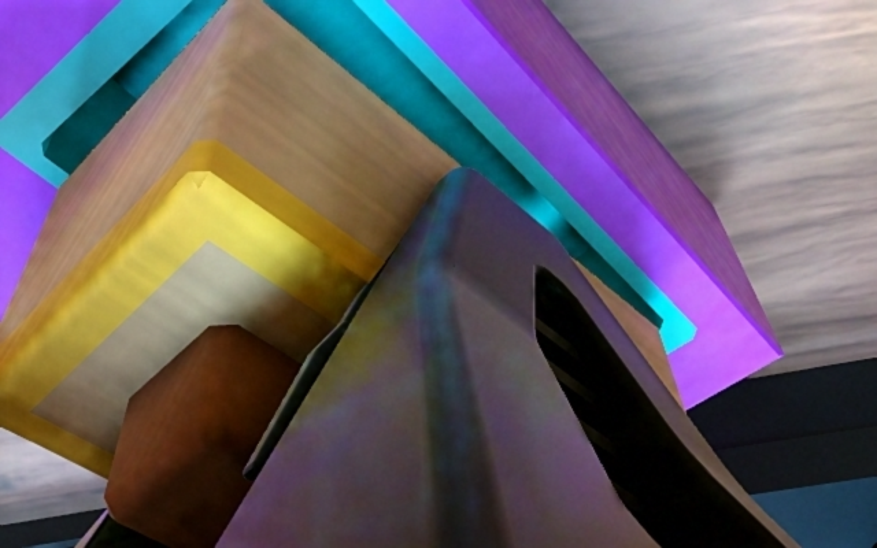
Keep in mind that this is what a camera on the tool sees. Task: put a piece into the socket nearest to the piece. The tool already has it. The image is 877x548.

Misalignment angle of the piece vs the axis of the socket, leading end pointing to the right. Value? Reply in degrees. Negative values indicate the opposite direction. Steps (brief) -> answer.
Leading end at (381, 263)
10 mm back along its center line: (381, 322)
If it were straight, that would be at (382, 322)
The difference has a component of 0.9 px to the left
At about 9.54 px/mm, that's 0.9 / 9.54 = 0.1 mm
Its tail end leans asin(0.1 / 10) = 1° that way, so its leading end points to the right
Final answer: 1

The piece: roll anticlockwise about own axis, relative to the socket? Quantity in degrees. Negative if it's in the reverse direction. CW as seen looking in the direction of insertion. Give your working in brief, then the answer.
Across its leading end, its midline runs from (142, 91) to (563, 394)
Matched to the socket, that would run from (159, 74) to (547, 405)
So it's rolled about 5° anticlockwise
Final answer: 5

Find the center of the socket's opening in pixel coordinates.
(381, 245)

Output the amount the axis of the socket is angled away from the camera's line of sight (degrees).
37°

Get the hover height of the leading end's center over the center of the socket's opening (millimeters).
3.3 mm

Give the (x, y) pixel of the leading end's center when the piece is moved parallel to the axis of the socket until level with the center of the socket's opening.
(380, 245)
